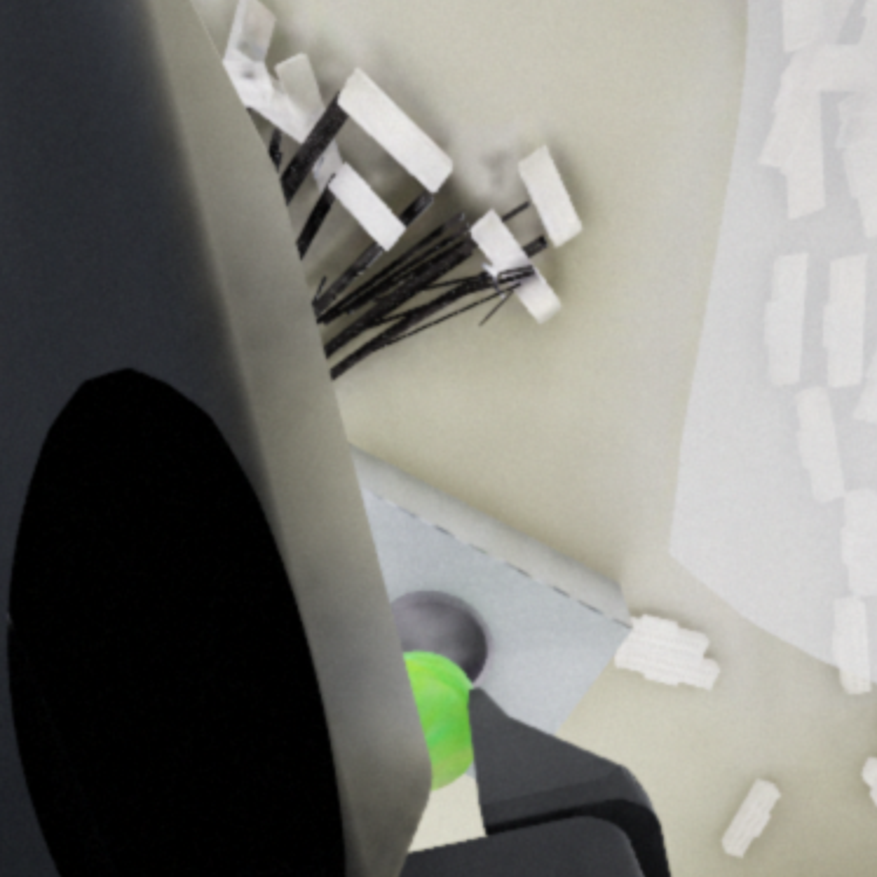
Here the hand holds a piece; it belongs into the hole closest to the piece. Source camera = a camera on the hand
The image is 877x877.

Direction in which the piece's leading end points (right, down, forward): [0.07, -0.24, 0.97]
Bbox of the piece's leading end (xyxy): [363, 650, 476, 754]
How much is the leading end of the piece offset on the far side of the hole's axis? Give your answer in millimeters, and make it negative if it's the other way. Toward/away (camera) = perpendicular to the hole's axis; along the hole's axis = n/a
8
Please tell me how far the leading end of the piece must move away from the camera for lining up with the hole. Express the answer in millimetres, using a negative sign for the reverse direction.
-8
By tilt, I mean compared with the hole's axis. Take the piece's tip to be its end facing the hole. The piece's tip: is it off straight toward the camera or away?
Away, by 10.1°.
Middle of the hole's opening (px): (431, 647)
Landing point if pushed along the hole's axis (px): (429, 671)
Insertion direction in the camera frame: [0.20, -0.38, 0.90]
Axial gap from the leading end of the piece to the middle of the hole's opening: 17 mm
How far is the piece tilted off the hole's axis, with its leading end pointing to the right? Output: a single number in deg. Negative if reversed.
-4.9
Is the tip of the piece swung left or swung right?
It's swung left.
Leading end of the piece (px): (419, 703)
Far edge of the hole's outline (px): (417, 692)
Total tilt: 11.2°
